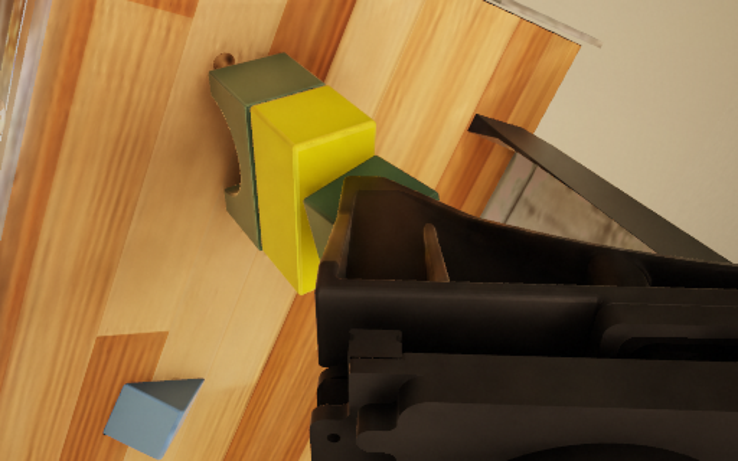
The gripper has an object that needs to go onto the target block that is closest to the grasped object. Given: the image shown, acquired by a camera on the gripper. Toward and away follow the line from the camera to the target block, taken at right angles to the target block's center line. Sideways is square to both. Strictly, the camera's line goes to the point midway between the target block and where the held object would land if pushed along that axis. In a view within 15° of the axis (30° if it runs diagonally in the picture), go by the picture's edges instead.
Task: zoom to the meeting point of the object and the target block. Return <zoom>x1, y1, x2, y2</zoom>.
<zoom>170, 30, 520, 380</zoom>
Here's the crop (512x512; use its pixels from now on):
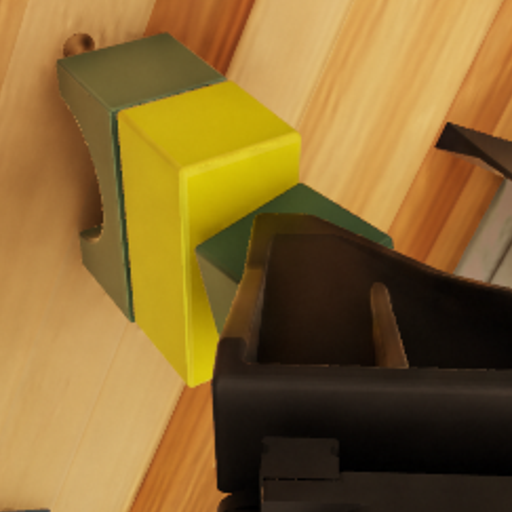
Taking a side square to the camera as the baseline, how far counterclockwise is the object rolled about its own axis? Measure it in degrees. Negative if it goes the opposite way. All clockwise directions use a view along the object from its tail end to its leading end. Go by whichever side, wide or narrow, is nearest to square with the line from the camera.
-30
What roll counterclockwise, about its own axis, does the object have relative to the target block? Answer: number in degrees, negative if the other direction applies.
10
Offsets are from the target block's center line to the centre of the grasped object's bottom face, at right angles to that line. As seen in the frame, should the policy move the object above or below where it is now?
Below
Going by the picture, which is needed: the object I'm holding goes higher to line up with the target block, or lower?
lower
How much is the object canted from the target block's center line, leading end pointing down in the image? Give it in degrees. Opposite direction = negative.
6
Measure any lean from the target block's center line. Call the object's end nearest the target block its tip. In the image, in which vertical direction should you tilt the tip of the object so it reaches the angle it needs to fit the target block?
Up
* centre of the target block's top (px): (243, 270)
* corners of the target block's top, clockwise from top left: (180, 172), (304, 133), (292, 346), (189, 391)
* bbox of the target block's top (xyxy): [180, 133, 304, 391]
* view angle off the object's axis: 48°
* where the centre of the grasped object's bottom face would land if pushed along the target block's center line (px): (253, 258)
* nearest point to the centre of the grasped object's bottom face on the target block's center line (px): (248, 275)
